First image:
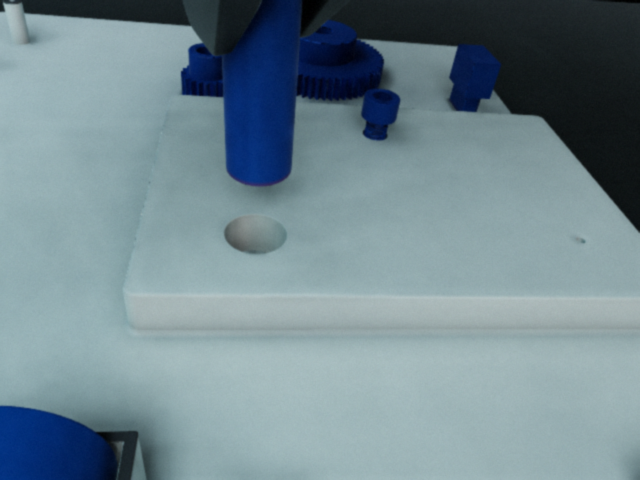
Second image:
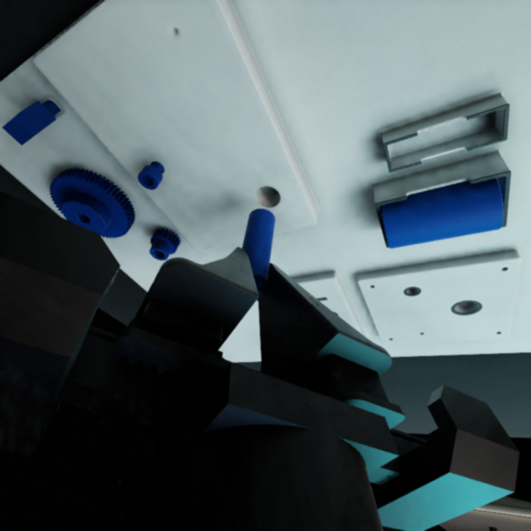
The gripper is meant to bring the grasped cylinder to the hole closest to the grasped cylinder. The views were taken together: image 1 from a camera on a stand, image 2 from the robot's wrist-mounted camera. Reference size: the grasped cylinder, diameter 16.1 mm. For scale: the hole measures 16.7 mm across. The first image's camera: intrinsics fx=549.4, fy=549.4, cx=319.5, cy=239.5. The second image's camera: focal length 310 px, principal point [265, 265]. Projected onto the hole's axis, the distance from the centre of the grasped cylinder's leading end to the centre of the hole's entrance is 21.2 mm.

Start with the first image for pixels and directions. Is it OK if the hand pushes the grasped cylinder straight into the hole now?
Not yet. Tilt the grasped cylinder's rear end 3 degrees further from the camera, pivoting on its leading end. Then push it straight in.
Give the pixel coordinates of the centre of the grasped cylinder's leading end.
[259, 167]
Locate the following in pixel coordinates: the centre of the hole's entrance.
[255, 232]
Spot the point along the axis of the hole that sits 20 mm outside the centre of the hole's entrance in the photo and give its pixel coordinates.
[258, 171]
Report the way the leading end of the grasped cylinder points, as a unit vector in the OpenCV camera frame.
[-0.09, 0.73, 0.68]
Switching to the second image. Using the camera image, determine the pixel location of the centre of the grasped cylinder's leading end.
[262, 218]
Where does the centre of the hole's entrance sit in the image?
[267, 197]
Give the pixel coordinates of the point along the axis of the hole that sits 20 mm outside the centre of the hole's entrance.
[261, 217]
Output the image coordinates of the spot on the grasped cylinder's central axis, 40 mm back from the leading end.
[253, 269]
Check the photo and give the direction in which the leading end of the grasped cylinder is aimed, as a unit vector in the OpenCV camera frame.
[0.11, -0.76, 0.64]
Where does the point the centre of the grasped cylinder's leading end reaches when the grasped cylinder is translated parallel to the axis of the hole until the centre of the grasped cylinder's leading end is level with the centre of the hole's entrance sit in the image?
[268, 197]
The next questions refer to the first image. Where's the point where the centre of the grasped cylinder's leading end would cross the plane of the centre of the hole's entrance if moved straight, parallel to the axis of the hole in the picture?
[256, 233]
